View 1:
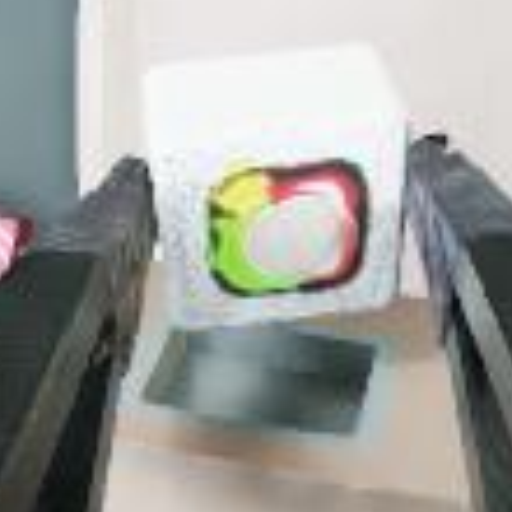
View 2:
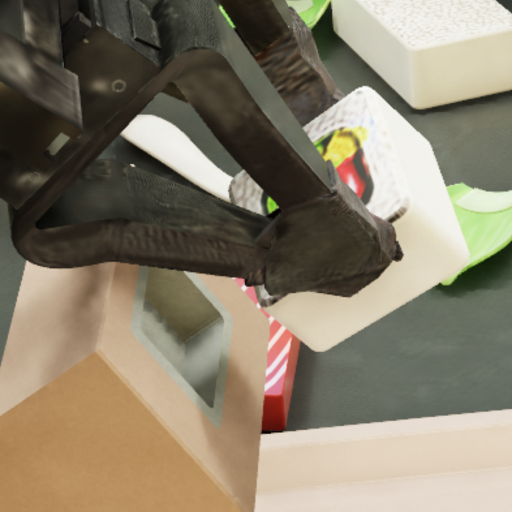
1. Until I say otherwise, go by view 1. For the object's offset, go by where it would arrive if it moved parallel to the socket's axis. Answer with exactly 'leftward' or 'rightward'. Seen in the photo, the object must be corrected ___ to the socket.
leftward
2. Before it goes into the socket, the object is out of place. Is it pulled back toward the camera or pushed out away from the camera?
Pulled back
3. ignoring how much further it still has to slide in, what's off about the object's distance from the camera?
it's too close
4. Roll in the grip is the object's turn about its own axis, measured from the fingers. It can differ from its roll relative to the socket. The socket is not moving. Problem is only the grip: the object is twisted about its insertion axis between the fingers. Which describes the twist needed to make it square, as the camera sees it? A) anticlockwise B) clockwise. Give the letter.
B
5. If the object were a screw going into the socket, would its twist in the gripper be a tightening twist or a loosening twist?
It would be a loosening twist of 10.0 degrees.
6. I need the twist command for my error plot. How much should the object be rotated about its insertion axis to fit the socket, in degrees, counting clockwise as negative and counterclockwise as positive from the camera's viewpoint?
-23.0°
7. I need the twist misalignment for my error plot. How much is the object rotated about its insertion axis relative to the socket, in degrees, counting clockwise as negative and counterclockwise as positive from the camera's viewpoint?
23.0°
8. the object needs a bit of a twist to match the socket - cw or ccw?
cw
